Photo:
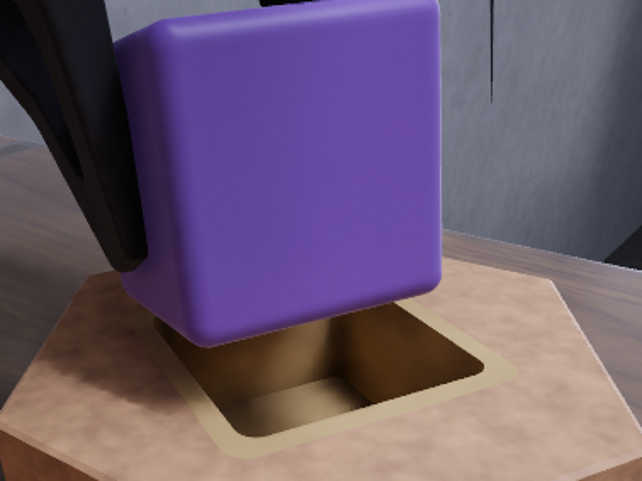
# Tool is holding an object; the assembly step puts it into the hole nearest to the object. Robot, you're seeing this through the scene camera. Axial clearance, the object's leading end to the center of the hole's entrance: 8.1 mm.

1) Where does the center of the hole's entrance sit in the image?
[305, 341]
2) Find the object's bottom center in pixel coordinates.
[269, 296]
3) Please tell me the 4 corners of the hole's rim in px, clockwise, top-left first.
[146, 317], [347, 270], [494, 369], [244, 442]
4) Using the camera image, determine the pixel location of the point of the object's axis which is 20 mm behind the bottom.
[256, 174]
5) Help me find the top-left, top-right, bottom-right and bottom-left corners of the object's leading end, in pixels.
[124, 297], [317, 255], [446, 293], [198, 355]
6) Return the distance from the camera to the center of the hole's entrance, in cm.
12.8 cm
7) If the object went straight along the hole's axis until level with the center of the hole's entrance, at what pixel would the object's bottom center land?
[269, 337]
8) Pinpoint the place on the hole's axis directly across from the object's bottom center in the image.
[306, 298]
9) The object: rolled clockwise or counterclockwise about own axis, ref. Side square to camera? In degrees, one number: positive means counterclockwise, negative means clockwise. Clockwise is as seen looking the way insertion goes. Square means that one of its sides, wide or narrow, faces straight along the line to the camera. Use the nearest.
+24
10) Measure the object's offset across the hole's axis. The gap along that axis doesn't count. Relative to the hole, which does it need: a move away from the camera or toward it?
toward
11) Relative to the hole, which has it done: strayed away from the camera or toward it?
away
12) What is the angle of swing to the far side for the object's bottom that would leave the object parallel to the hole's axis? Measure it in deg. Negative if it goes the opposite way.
+10
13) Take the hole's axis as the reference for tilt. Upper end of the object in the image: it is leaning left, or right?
left
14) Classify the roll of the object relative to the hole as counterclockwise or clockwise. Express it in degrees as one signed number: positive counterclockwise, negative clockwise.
-1
